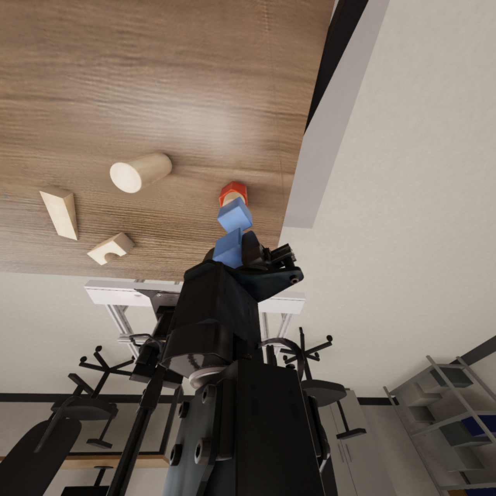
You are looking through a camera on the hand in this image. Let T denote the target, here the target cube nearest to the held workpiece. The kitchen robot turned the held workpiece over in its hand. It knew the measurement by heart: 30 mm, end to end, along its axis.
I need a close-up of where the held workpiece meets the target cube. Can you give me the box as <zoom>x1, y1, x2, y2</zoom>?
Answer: <zoom>160, 180, 260, 280</zoom>
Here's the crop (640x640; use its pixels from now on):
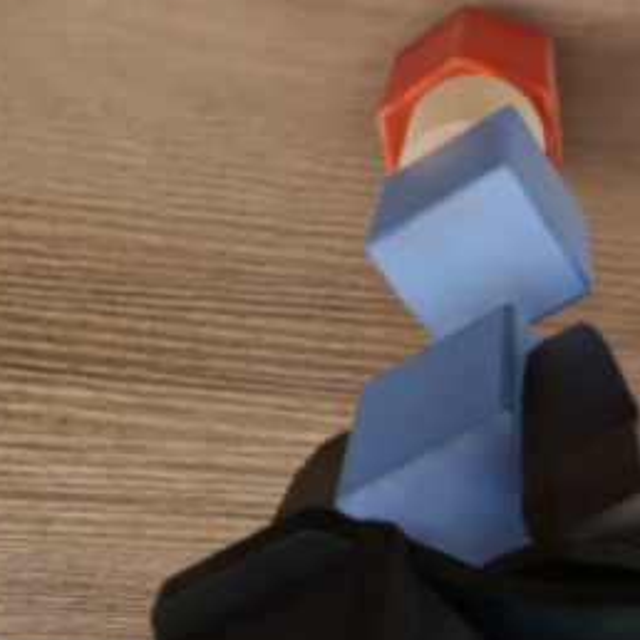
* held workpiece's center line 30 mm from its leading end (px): (478, 530)
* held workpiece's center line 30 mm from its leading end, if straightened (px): (477, 526)

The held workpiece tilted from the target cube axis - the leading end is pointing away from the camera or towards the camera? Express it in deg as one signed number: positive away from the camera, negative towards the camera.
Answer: -1

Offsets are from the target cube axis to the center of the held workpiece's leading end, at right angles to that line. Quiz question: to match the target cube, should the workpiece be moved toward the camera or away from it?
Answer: Toward it
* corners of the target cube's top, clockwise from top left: (358, 247), (509, 159), (596, 292), (452, 369)
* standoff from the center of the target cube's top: 23 mm
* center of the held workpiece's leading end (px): (485, 406)
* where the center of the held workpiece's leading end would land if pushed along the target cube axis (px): (490, 335)
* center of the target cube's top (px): (479, 270)

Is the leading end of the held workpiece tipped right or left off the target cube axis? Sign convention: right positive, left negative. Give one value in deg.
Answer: 0

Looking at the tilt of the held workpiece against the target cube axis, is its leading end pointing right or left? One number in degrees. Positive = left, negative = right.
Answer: 0

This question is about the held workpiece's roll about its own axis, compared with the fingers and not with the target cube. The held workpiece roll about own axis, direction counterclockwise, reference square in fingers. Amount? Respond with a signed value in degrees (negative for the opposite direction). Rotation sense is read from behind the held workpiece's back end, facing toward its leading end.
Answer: 0
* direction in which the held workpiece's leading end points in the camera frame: [-0.02, -0.59, 0.81]
